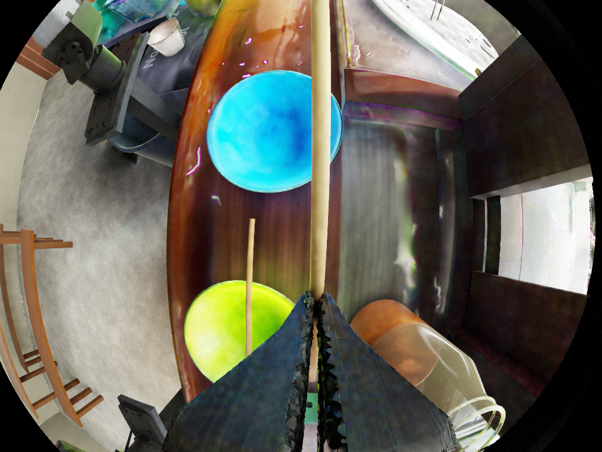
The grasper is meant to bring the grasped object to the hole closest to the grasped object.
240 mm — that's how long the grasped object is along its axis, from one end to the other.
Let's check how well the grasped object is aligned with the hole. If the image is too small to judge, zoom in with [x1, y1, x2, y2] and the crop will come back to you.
[270, 352, 370, 452]
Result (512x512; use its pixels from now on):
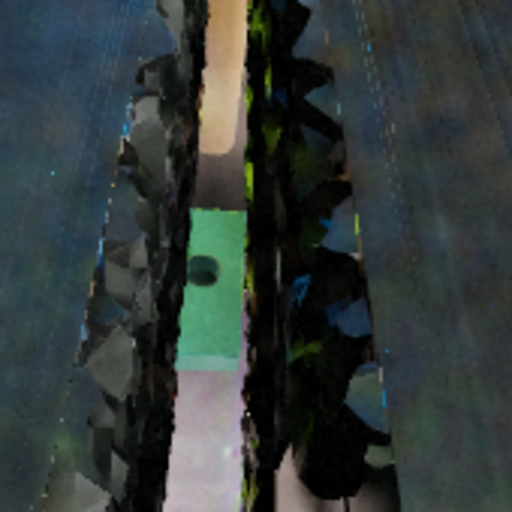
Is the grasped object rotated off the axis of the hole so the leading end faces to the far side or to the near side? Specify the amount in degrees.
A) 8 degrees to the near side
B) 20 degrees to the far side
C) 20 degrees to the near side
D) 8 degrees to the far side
D
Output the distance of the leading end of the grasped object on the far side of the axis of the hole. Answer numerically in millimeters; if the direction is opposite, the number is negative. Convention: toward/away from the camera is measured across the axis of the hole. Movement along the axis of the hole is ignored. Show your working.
Leading end at [214, 136], hole at [202, 270]
Gap along the axis ≈ 78.9 mm
Pushed straight in, it lands at [196, 282]
Its miss has a component of 12.3 px to the near side
Scale that way ≈ 4.07 px/mm
Offset = 12.3 / 4.07 = 3.0 mm
Answer: -3.0
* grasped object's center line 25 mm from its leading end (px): [217, 86]
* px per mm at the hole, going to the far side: 4.1
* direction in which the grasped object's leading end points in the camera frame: [0.02, 0.83, 0.56]
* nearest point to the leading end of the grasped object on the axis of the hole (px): [221, 121]
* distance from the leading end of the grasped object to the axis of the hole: 3.1 mm
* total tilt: 8 degrees
